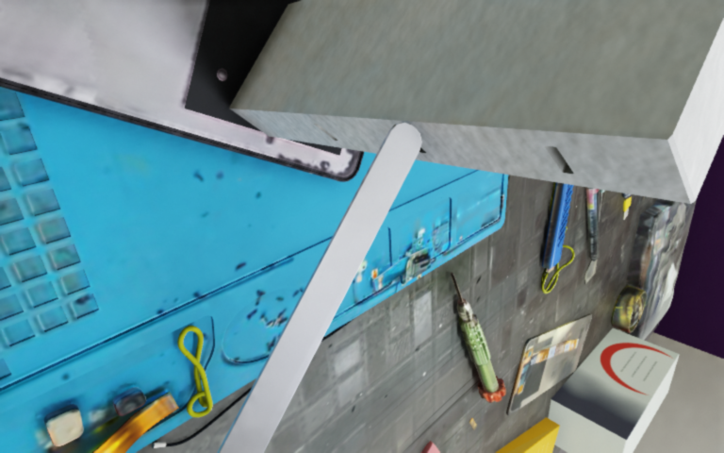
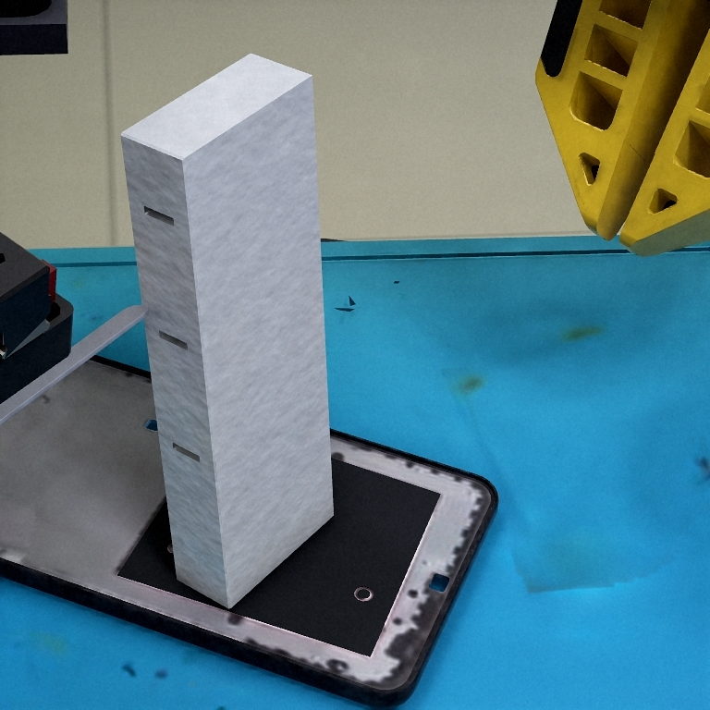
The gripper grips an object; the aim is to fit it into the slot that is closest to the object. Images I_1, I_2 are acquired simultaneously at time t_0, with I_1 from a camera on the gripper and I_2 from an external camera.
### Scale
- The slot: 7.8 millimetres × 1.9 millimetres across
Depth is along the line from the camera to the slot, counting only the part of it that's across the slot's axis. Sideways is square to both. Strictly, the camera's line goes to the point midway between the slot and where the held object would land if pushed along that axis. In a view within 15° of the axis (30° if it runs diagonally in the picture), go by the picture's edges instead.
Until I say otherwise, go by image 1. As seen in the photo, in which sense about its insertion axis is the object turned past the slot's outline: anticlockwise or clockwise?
anticlockwise

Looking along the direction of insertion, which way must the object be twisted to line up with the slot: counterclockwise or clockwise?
clockwise

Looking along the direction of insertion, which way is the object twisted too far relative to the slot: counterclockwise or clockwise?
counterclockwise

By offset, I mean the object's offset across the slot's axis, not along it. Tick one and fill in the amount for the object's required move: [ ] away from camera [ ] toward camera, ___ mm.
Away from camera, 9.1 mm

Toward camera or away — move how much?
9.1 mm away from the camera.
